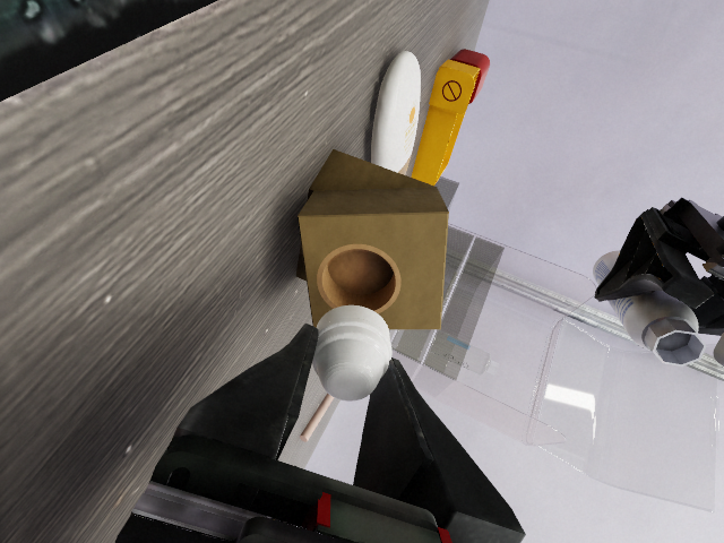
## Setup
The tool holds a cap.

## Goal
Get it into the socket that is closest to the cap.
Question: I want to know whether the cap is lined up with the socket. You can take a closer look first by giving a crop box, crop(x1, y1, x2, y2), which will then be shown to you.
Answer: crop(250, 210, 480, 440)
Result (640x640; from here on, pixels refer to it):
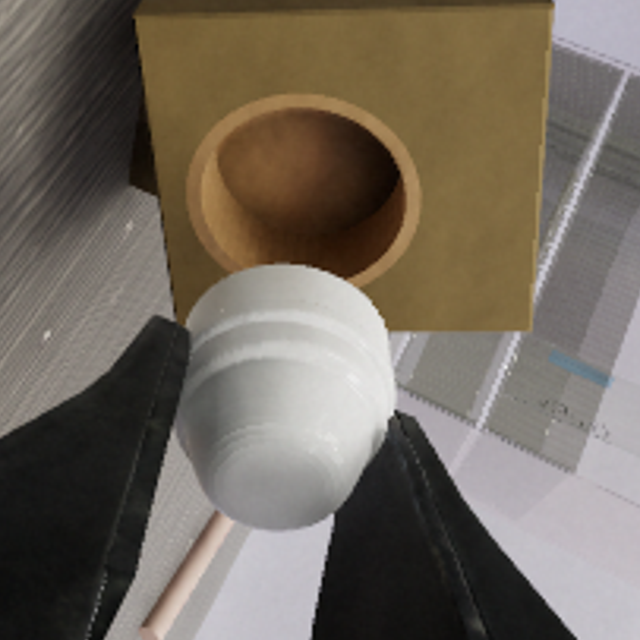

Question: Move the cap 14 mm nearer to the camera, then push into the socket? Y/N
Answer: Yes. It's already straight, so go ahead.

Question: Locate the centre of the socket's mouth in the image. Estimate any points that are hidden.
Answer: [303, 201]

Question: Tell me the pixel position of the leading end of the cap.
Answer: [285, 347]

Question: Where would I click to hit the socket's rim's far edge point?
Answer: [292, 285]

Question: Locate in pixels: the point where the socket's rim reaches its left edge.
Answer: [200, 188]

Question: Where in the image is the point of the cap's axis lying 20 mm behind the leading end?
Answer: [277, 435]

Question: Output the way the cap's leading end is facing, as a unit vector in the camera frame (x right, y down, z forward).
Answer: [0.04, -0.48, 0.88]

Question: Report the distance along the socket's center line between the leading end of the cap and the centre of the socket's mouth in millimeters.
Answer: 24 mm

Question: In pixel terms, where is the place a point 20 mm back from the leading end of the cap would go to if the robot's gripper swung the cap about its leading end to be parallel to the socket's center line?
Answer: [274, 433]

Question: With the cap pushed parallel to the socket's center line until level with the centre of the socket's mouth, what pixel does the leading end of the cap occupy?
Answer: [296, 266]
